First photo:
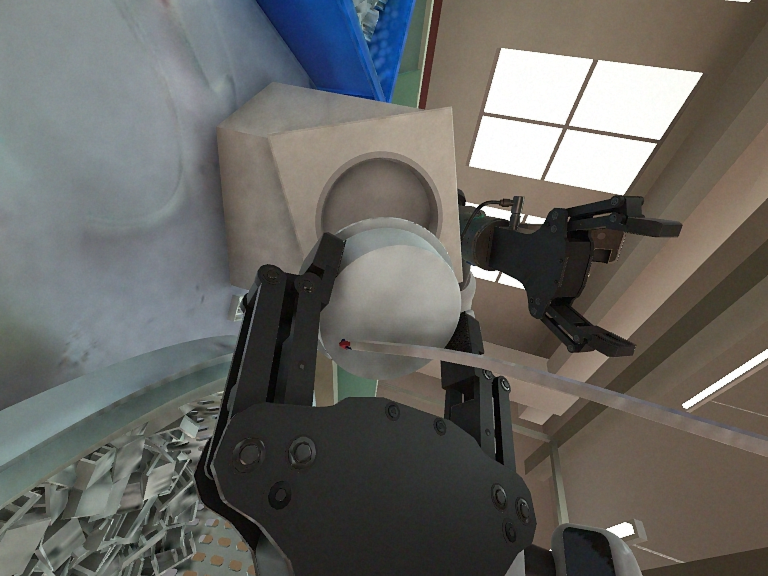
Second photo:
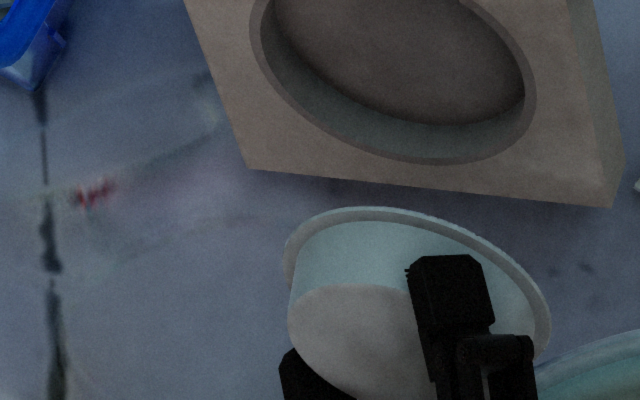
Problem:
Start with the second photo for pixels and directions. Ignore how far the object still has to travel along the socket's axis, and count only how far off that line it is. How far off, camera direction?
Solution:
11.2 mm too far from the camera.

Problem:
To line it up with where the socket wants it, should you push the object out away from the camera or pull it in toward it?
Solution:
Pull in

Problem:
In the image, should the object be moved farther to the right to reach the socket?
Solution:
No

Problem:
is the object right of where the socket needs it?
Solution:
yes

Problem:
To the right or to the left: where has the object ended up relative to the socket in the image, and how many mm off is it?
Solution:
To the right, 28.6 mm
